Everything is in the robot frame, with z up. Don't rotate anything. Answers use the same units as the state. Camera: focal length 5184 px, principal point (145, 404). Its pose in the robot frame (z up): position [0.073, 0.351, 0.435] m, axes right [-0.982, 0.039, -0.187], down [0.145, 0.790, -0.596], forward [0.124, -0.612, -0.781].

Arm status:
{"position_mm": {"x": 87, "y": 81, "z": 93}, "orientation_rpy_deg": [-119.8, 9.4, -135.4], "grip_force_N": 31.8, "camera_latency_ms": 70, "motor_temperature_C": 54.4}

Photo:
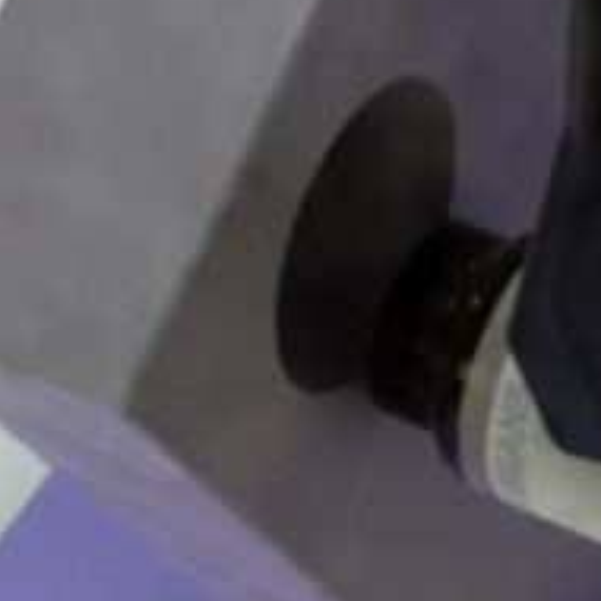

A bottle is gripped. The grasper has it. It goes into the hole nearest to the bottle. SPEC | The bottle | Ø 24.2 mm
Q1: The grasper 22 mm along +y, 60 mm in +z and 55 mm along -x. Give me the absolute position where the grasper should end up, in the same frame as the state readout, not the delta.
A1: {"x": 32, "y": 103, "z": 153}
